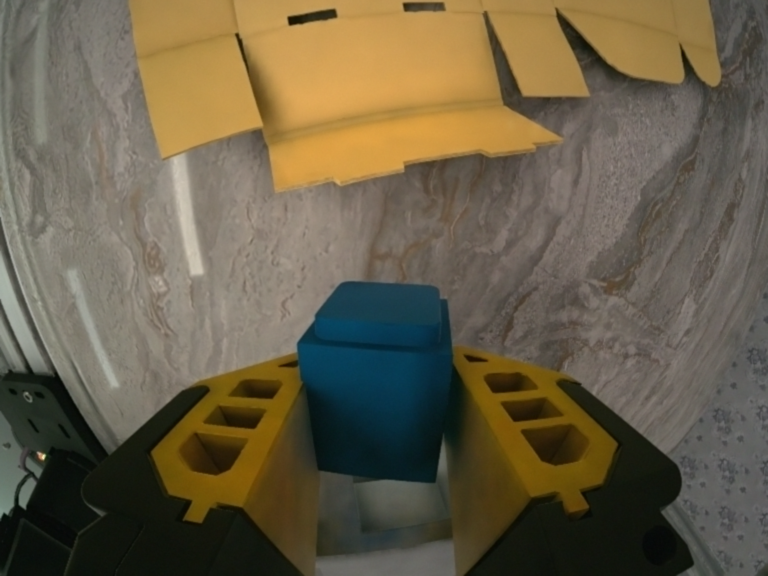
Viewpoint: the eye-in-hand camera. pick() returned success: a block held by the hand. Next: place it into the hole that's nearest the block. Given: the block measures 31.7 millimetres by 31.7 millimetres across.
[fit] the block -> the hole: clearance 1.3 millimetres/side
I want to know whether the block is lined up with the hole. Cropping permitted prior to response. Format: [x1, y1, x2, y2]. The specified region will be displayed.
[270, 256, 590, 576]
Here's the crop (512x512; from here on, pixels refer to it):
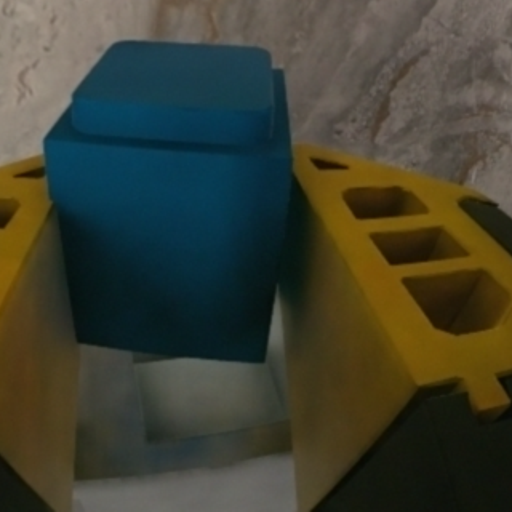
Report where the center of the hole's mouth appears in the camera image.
(216, 359)
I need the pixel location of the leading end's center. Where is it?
(178, 292)
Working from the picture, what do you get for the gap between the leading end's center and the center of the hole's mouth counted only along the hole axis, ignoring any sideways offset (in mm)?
22 mm
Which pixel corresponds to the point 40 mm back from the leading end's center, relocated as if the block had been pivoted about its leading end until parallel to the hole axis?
(179, 107)
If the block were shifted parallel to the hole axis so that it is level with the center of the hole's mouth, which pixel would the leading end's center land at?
(178, 356)
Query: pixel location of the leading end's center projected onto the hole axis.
(223, 295)
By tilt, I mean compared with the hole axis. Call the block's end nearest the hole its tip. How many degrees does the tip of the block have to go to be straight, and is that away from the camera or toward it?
8°, away from the camera
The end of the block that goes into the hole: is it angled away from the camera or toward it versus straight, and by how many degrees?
Toward the camera, 8°
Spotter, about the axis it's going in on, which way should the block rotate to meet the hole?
Counterclockwise
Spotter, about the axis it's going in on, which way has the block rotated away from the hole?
Clockwise
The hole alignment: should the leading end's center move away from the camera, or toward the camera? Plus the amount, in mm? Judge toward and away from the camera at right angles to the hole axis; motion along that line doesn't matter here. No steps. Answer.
0 mm
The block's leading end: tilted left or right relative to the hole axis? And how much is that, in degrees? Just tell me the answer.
0°
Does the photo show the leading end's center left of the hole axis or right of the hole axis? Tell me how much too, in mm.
left, 8 mm
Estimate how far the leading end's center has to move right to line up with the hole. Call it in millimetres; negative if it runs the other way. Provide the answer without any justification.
8
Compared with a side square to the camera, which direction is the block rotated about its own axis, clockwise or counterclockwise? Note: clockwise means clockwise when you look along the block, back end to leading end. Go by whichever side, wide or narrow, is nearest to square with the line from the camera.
clockwise
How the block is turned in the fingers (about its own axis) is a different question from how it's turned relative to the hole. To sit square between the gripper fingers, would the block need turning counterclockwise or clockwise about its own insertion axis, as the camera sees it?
Counterclockwise
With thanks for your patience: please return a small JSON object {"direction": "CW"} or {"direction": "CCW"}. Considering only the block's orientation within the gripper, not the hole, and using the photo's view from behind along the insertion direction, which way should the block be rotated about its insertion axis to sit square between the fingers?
{"direction": "CCW"}
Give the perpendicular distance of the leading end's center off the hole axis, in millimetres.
8 mm
